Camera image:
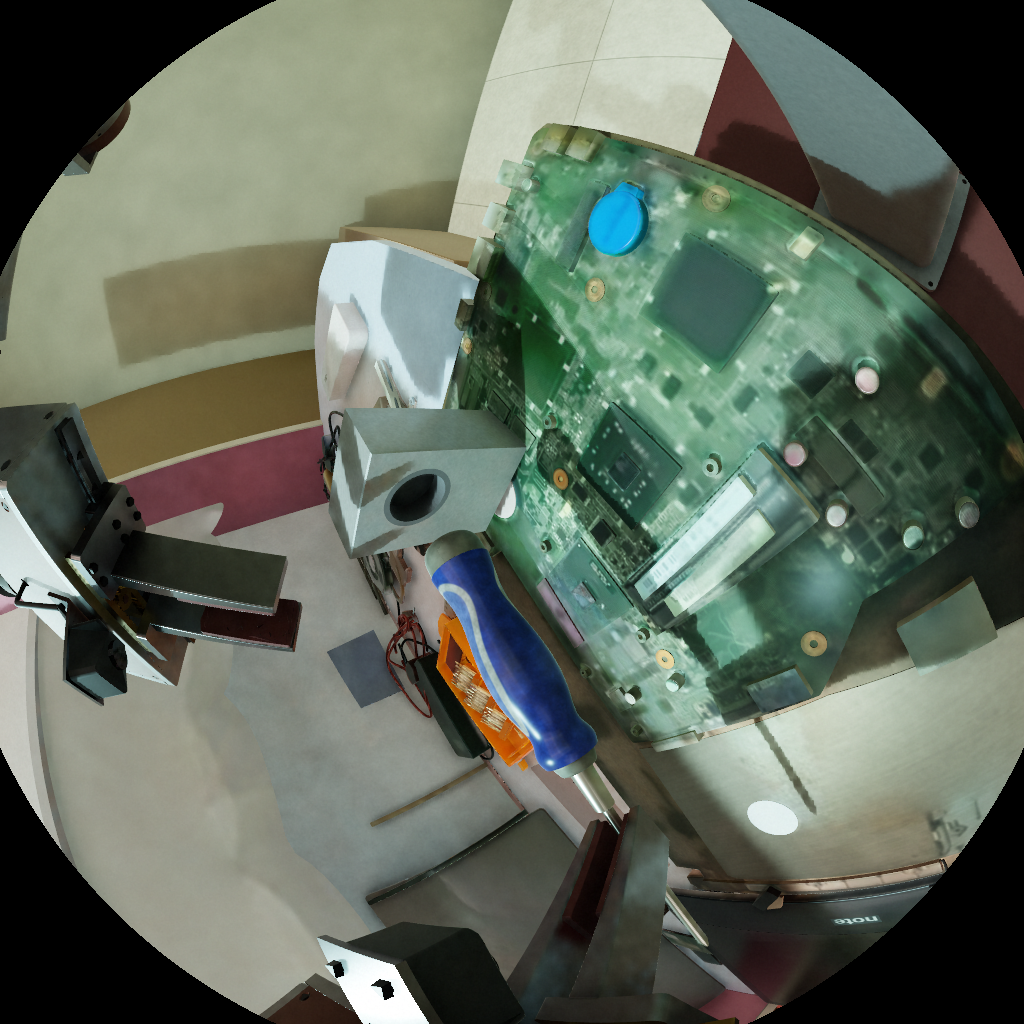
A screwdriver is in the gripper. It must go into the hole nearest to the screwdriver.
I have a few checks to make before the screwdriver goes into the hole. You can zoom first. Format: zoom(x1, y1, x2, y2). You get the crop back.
zoom(310, 410, 680, 780)
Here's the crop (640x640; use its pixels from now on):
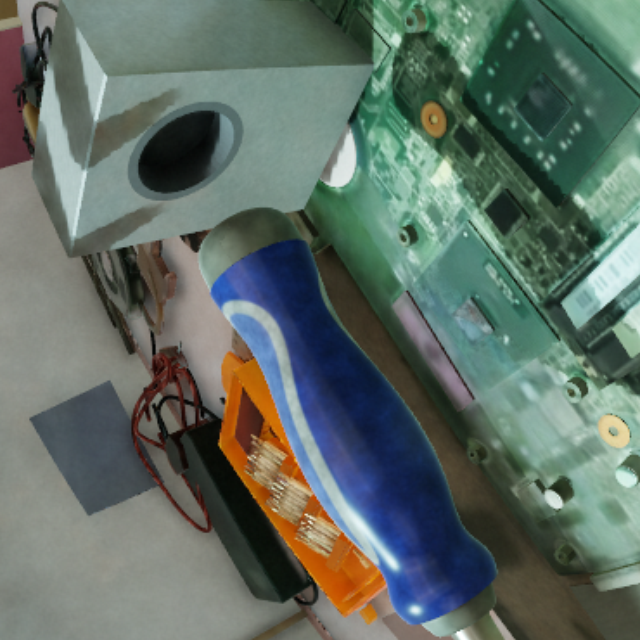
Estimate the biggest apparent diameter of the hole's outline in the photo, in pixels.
107 px
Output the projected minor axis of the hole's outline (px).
67 px
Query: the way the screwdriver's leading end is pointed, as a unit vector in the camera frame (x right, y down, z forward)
[-0.50, -0.78, 0.39]
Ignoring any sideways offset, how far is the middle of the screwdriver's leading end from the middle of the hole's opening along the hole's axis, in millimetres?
23 mm
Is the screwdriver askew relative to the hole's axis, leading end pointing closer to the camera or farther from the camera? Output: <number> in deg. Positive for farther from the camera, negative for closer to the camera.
-6.8
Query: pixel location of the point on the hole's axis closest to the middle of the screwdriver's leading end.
(235, 224)
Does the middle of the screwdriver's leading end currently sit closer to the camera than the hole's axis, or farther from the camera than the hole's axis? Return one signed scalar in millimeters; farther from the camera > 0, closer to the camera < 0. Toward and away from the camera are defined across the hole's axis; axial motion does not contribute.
0
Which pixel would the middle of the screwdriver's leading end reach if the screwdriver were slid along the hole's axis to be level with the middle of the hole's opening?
(186, 153)
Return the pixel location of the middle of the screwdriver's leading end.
(234, 224)
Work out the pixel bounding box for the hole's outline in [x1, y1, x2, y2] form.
[137, 110, 233, 192]
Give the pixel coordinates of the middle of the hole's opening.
(187, 153)
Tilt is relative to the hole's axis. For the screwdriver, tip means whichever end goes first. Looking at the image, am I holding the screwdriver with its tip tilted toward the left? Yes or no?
No
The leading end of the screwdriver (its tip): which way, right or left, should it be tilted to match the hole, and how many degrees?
Left, 6.1°
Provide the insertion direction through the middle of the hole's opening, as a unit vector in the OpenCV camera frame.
[-0.57, -0.67, 0.48]
